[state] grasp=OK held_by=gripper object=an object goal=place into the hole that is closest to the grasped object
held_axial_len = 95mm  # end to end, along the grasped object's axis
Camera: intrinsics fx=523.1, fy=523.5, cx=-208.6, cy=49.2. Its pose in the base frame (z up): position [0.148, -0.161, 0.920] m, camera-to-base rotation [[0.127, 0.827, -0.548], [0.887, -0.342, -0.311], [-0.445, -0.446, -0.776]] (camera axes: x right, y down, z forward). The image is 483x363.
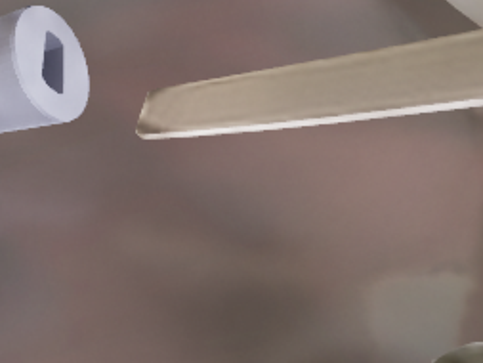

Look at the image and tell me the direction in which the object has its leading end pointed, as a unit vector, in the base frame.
[-0.29, -0.81, -0.52]
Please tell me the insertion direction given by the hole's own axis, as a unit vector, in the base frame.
[-0.29, -0.81, -0.52]
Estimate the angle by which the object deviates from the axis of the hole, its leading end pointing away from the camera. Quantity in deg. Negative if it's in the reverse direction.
0.0
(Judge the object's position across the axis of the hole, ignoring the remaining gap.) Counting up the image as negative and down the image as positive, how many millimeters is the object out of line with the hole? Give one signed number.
+9.2 mm
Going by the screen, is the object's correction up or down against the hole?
The correction is up on the screen.
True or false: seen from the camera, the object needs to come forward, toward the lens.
False
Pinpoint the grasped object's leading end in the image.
(135, 118)
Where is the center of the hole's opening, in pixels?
(53, 61)
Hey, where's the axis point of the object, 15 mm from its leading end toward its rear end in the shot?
(298, 93)
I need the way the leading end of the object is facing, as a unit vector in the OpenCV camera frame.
[-0.52, 0.27, 0.81]
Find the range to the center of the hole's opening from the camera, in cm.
8.2 cm
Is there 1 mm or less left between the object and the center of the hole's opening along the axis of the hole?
no
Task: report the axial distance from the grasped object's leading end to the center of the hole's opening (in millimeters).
9.4
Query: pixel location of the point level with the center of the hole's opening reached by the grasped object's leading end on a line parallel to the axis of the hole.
(62, 129)
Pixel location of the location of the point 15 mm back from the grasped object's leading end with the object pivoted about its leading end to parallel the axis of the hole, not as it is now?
(299, 93)
